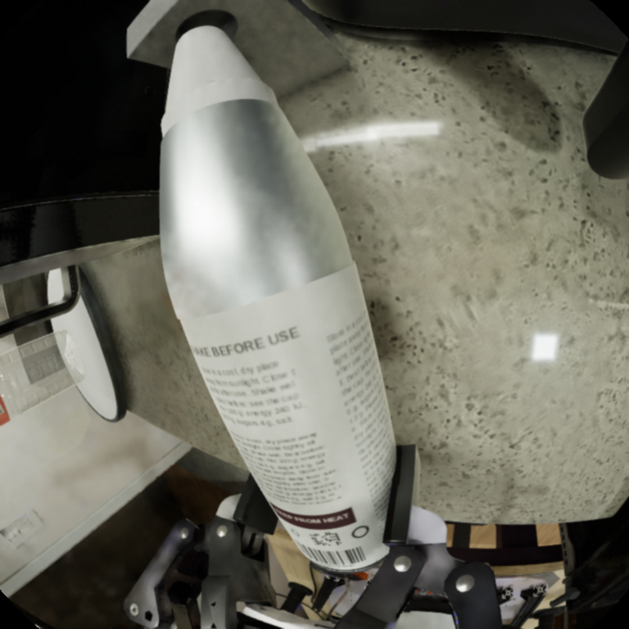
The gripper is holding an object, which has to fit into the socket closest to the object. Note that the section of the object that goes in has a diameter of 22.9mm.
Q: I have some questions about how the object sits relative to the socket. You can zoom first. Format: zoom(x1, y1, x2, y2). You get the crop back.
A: zoom(50, 10, 320, 280)
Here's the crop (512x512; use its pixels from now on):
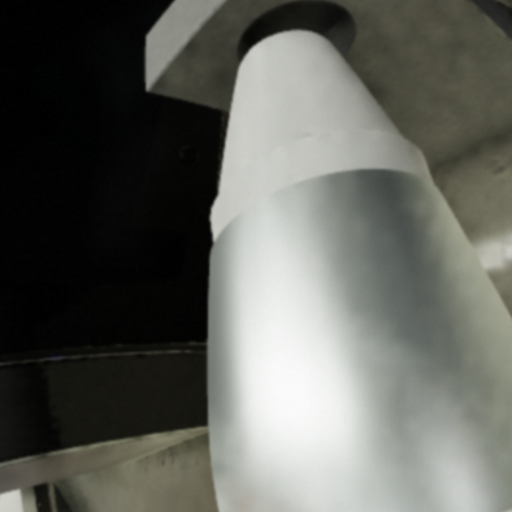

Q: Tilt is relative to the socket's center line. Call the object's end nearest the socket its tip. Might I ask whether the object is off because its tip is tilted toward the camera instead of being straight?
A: Yes

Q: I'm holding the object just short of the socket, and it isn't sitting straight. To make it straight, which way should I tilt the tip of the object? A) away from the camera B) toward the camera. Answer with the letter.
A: A

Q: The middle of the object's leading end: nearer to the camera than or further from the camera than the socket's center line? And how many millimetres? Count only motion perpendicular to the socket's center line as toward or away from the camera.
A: 2.9 mm nearer

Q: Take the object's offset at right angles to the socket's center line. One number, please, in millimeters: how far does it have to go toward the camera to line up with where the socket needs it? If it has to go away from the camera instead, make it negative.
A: -2.9 mm

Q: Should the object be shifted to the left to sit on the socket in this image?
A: No

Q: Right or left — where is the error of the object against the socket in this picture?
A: Left
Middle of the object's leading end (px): (285,55)
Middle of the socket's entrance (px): (297,42)
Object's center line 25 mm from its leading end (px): (305,146)
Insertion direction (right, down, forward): [-0.28, -0.94, -0.18]
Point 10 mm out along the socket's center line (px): (303,71)
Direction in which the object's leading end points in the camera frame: [-0.27, -0.93, -0.23]
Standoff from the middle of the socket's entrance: 6.6 mm
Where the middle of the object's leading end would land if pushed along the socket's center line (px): (281,37)
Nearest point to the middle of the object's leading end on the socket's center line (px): (301,61)
